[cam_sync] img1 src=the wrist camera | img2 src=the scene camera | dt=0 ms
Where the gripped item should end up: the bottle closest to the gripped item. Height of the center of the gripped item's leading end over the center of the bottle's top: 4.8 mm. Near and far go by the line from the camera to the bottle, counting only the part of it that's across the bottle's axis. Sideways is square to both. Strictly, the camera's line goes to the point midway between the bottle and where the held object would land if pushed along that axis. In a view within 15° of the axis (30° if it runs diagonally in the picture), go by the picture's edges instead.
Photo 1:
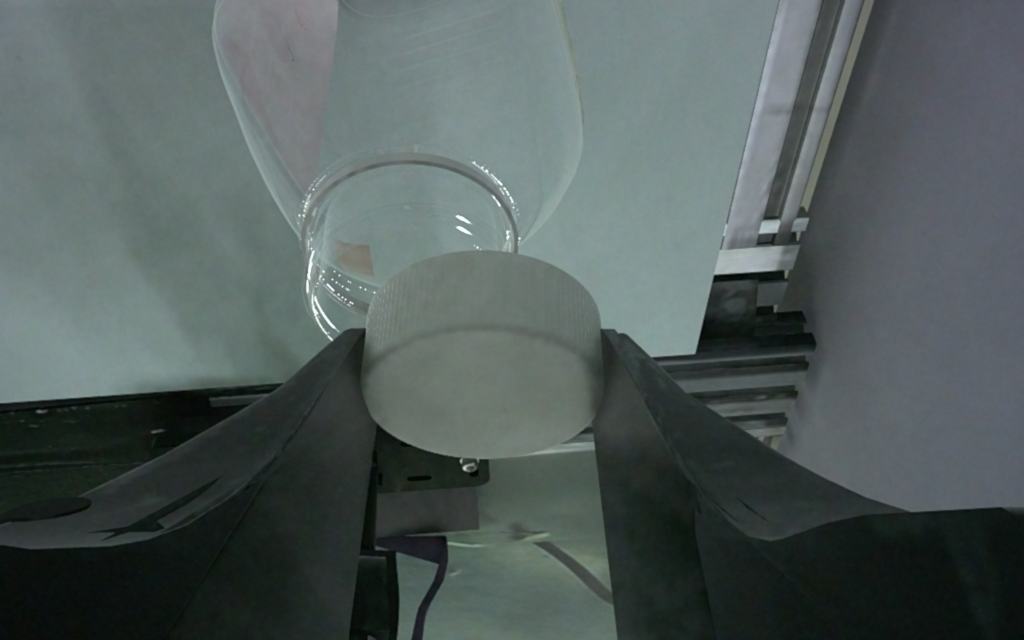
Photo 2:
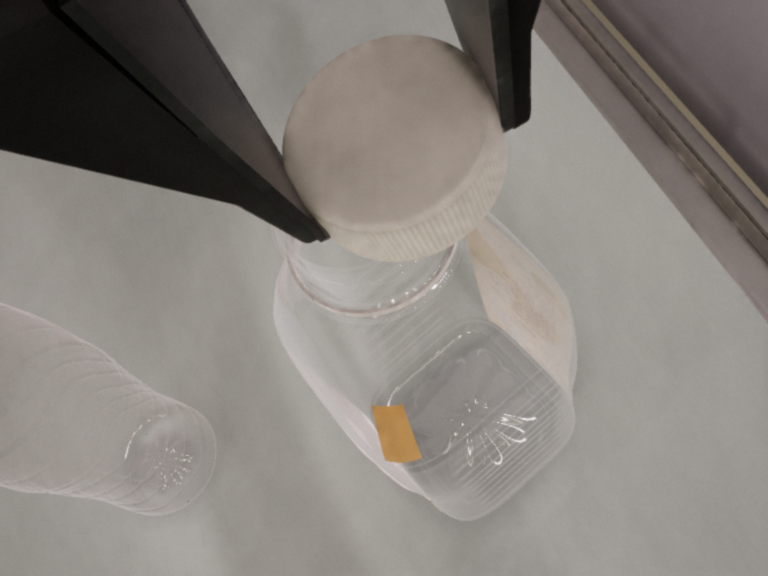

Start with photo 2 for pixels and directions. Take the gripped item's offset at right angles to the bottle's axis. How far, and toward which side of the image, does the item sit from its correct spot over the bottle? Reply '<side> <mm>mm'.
right 13.2mm

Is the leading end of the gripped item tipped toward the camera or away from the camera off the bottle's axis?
away

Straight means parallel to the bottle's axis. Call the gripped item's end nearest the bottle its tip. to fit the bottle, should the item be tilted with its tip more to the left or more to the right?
left

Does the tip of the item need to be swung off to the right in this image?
No.

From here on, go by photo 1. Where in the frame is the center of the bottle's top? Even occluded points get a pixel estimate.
(411, 304)

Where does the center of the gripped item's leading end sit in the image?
(484, 329)

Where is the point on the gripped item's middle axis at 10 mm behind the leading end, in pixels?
(483, 373)

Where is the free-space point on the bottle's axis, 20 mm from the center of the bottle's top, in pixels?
(411, 389)

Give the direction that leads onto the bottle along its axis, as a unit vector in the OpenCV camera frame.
[-0.08, -0.73, 0.68]

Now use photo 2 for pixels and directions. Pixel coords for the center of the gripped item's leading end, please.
(404, 166)

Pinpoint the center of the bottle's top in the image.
(350, 196)

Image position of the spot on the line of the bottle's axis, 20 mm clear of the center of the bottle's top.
(320, 142)

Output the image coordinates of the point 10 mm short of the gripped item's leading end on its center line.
(391, 141)

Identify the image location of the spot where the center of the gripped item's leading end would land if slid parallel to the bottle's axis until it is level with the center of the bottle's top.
(409, 178)

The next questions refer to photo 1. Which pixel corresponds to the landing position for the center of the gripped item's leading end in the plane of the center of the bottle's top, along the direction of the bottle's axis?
(482, 310)

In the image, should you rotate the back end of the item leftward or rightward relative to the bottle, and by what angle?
Rightward, 4.4°

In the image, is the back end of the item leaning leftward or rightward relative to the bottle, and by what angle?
Leftward, 4.4°
